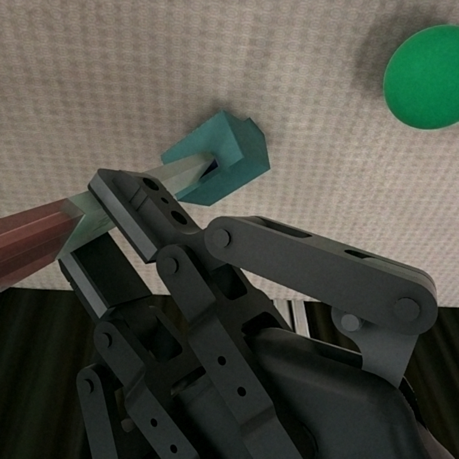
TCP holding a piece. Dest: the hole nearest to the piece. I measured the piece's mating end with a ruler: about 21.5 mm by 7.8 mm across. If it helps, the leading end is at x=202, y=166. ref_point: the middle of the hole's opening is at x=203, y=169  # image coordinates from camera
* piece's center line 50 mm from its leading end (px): x=177, y=177
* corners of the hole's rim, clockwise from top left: x=190, y=172, x=214, y=155, x=218, y=166, x=194, y=182
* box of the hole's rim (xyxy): [190, 155, 218, 182]
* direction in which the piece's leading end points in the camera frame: [0.22, -0.28, 0.93]
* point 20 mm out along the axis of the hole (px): x=186, y=164
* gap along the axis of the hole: 2.7 mm
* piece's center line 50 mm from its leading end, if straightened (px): x=153, y=150
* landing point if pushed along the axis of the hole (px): x=204, y=166
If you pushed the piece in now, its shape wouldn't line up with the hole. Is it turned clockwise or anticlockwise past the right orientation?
It's turned anticlockwise past it.
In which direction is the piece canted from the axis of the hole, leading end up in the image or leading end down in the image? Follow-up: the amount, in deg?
up, 12°
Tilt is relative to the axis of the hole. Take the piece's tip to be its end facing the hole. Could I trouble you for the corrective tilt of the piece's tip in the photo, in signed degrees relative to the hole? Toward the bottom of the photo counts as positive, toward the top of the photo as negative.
+12°
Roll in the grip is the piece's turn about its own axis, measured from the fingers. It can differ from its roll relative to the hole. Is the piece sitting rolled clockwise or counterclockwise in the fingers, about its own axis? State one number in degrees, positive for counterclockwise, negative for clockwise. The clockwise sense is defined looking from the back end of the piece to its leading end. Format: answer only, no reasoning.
1
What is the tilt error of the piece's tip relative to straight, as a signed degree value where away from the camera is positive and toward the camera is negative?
+22°
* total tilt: 25°
